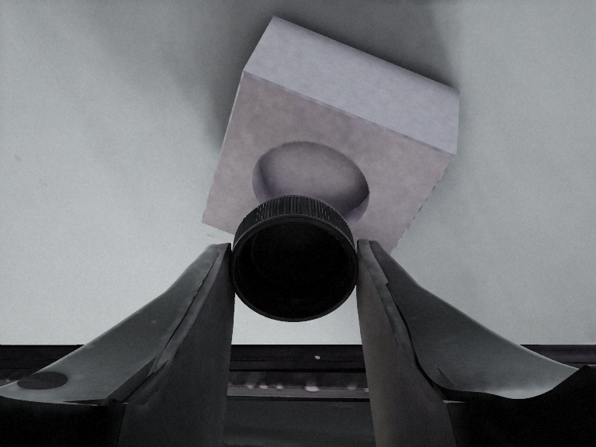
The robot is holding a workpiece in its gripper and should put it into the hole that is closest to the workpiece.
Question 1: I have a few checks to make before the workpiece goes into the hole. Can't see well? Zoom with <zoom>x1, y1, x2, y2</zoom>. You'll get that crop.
<zoom>170, 70, 440, 340</zoom>
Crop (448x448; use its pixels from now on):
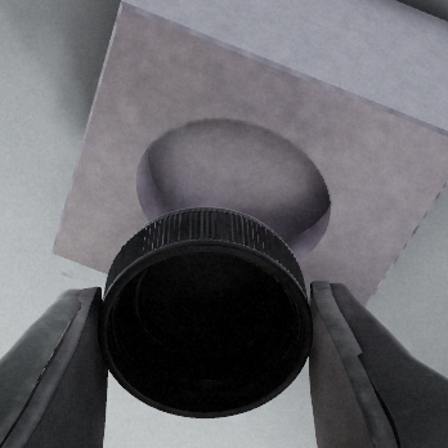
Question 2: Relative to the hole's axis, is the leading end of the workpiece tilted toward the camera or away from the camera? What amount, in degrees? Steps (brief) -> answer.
Leading end at (205, 287)
10 mm back along its center line: (205, 326)
If it were straight, that would be at (189, 336)
The difference has a component of 11.6 px toward the camera
At about 4.55 px/mm, that's 11.6 / 4.55 = 2.5 mm
Its back end leans asin(2.5 / 10) = 14° that way, so its leading end points away from the camera
=> 14° away
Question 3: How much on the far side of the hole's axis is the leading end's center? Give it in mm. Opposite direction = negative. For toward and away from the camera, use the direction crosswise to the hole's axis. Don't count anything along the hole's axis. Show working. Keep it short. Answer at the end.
Leading end at (205, 287), hole at (231, 200)
Gap along the axis ≈ 18.7 mm
Pushed straight in, it lands at (230, 207)
Its miss has a component of 7.3 px away from the camera
Scale that way ≈ 4.55 px/mm
Offset = 7.3 / 4.55 = 1.6 mm
=> 1.6
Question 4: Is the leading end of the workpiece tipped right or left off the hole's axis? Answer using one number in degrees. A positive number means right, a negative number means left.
-10
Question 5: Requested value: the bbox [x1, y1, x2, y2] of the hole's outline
[136, 118, 330, 271]
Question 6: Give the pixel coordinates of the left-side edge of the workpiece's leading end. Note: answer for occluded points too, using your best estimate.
(110, 266)
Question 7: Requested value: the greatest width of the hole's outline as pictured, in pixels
199
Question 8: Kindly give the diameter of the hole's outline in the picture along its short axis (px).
147
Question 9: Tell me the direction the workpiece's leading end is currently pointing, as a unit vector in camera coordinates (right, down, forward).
[-0.01, -0.52, 0.85]
